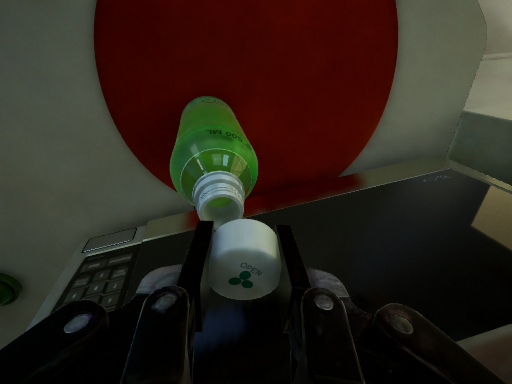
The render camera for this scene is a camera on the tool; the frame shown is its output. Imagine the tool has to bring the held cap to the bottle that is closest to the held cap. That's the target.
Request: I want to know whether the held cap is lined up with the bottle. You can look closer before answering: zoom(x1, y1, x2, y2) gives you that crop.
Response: zoom(170, 120, 320, 270)
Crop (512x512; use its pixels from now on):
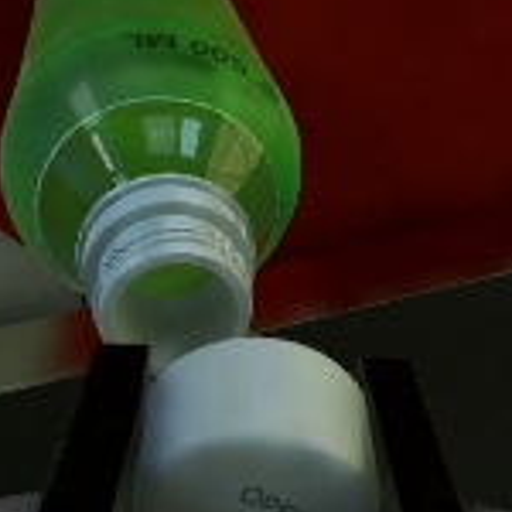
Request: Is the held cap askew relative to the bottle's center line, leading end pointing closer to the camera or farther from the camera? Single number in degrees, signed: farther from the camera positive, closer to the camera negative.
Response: 2
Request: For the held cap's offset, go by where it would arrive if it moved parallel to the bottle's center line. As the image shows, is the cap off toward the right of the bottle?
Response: Yes
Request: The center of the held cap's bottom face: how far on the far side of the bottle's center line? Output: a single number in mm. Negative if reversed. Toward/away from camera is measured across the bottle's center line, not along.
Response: -3.3
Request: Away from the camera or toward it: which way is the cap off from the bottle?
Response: toward
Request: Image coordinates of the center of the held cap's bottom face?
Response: (254, 426)
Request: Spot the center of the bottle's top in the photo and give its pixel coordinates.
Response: (176, 318)
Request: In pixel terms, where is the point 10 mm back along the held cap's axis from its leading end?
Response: (253, 484)
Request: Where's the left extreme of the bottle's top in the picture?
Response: (99, 333)
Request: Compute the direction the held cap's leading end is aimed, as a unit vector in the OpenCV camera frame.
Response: [-0.03, -0.50, 0.87]
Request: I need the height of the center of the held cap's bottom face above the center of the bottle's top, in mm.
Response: 31.8 mm
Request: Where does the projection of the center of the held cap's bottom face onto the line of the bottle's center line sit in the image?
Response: (196, 458)
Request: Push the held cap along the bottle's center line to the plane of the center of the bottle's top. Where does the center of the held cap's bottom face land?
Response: (222, 292)
